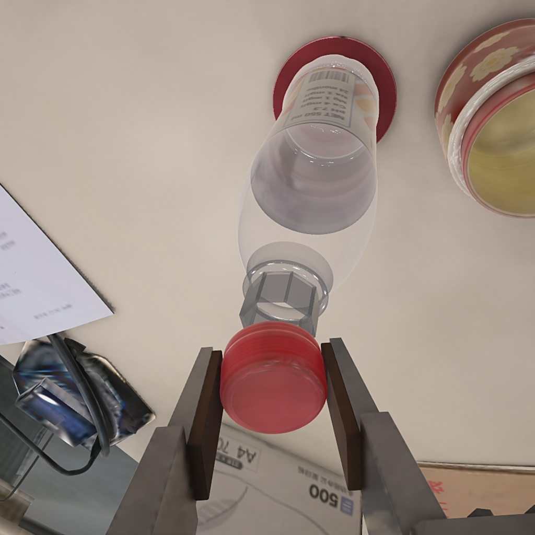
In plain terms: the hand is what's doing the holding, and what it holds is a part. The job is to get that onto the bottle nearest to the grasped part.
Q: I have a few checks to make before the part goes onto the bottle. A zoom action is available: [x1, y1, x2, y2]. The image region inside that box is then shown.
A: [140, 230, 340, 430]
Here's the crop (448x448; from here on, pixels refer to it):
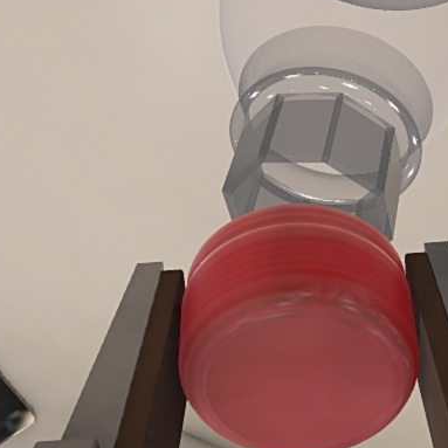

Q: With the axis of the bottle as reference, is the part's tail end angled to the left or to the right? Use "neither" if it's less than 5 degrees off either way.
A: right

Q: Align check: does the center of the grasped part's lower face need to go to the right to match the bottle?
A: no

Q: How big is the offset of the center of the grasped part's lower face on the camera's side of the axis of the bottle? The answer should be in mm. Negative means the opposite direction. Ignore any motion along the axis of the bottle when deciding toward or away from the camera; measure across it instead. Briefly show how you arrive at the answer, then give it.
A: Leading end at (296, 290), bottle at (307, 215)
Gap along the axis ≈ 12.1 mm
Pushed straight on, it lands at (311, 227)
Its miss has a component of 11.2 px further from the camera
Scale that way ≈ 4.28 px/mm
Offset = 11.2 / 4.28 = 2.6 mm
Answer: -2.6

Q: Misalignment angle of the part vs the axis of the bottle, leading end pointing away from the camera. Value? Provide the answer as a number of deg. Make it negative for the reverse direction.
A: +13

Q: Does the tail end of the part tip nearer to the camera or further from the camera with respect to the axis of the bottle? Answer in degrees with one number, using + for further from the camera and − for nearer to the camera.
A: -13
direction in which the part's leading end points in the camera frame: [-0.01, -0.49, 0.87]
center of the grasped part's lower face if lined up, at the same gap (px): (292, 277)
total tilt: 16 degrees
